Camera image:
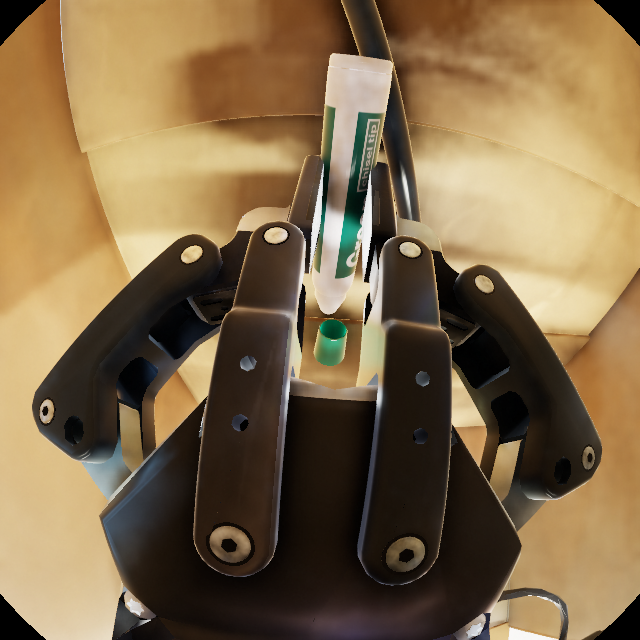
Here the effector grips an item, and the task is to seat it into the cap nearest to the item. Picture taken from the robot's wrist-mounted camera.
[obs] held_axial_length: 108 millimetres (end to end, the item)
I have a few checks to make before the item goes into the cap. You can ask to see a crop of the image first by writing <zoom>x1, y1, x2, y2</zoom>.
<zoom>230, 220, 440, 430</zoom>
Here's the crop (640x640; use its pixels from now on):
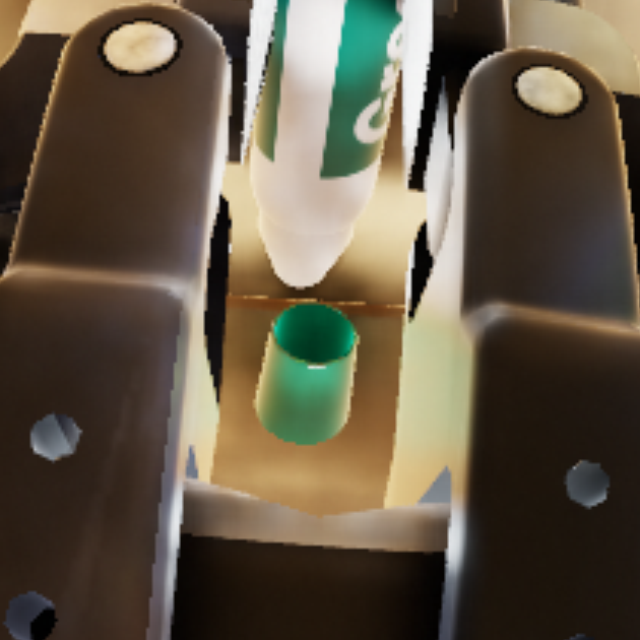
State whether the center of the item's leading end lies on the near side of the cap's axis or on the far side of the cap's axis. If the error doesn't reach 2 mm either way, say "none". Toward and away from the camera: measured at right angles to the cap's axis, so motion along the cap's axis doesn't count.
near side
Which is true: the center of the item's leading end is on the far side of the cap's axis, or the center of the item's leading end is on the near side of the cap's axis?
near side
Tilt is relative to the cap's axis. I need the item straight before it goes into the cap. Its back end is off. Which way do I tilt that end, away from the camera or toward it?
Away from the camera.
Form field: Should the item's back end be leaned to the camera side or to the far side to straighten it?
The back end should be leaned 6° to the far side.
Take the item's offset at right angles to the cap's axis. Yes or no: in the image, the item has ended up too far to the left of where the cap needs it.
Yes
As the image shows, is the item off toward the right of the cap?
No
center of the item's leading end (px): [299, 267]
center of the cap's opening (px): [314, 332]
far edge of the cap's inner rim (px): [318, 304]
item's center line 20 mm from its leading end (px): [312, 177]
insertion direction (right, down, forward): [-0.08, 0.69, 0.72]
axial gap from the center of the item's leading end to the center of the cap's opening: 24 mm
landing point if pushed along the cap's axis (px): [286, 363]
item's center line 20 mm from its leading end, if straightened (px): [313, 168]
